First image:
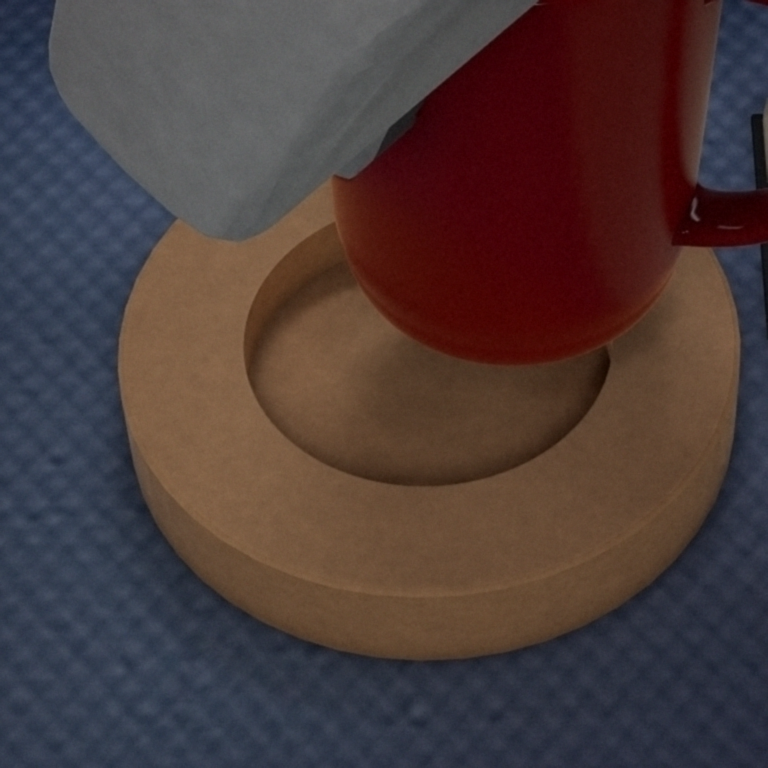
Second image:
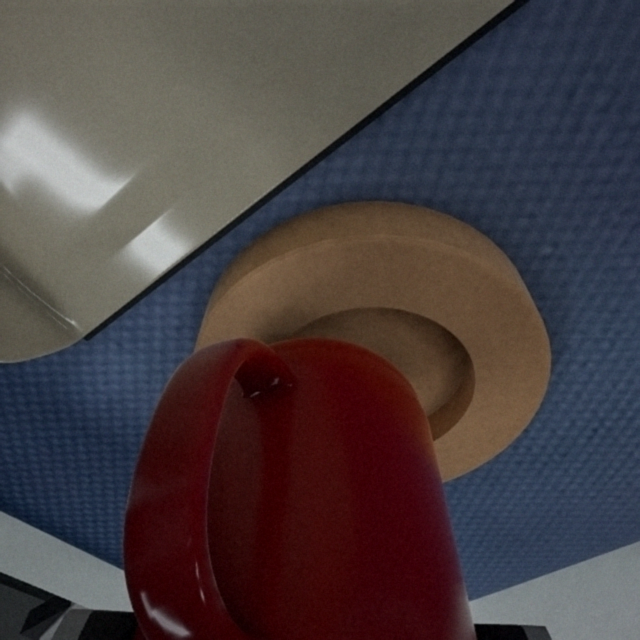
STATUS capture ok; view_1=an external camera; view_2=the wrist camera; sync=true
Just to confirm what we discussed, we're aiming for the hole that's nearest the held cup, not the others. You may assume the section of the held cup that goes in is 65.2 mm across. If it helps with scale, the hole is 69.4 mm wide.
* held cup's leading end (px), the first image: (511, 239)
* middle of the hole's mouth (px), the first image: (427, 337)
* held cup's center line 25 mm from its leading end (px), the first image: (514, 148)
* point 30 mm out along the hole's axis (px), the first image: (422, 231)
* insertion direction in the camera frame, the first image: [0.04, 0.62, 0.78]
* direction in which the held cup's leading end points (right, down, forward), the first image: [0.02, 0.61, 0.79]
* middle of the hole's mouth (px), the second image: (368, 391)
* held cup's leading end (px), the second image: (315, 415)
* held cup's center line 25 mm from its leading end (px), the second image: (313, 484)
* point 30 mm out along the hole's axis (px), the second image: (374, 465)
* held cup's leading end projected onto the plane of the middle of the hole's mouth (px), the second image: (317, 376)
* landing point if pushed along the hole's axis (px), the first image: (512, 299)
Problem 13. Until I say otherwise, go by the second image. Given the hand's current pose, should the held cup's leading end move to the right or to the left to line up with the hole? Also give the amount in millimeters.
right, 17 mm
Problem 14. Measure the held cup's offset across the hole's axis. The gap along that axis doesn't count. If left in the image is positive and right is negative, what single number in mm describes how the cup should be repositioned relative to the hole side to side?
-17 mm
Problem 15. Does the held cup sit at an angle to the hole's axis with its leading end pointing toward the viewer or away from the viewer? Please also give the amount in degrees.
away, 1.7°
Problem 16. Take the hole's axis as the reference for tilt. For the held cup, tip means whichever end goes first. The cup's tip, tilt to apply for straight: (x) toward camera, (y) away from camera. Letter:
x
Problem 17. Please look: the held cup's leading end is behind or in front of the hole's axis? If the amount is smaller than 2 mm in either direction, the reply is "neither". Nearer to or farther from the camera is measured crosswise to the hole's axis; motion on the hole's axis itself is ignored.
in front
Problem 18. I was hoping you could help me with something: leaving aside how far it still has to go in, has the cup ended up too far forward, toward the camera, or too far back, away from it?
forward
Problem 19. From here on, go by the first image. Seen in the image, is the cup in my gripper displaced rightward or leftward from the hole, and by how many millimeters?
Rightward, 16 mm
